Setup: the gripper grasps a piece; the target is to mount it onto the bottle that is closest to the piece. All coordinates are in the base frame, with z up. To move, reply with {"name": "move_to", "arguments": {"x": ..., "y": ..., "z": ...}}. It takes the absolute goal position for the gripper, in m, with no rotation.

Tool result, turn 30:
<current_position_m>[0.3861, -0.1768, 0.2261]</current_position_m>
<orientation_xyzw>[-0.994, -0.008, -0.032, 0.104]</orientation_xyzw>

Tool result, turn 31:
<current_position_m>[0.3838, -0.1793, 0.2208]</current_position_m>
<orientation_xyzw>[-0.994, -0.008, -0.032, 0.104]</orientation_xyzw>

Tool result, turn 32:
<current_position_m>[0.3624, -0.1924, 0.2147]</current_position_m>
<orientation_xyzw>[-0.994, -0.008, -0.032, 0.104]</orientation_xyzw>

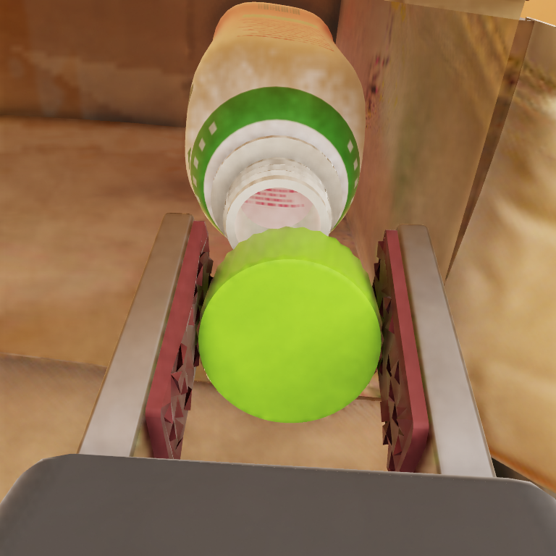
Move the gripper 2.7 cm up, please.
{"name": "move_to", "arguments": {"x": 0.3624, "y": -0.1924, "z": 0.2417}}

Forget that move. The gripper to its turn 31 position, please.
{"name": "move_to", "arguments": {"x": 0.3838, "y": -0.1793, "z": 0.2208}}
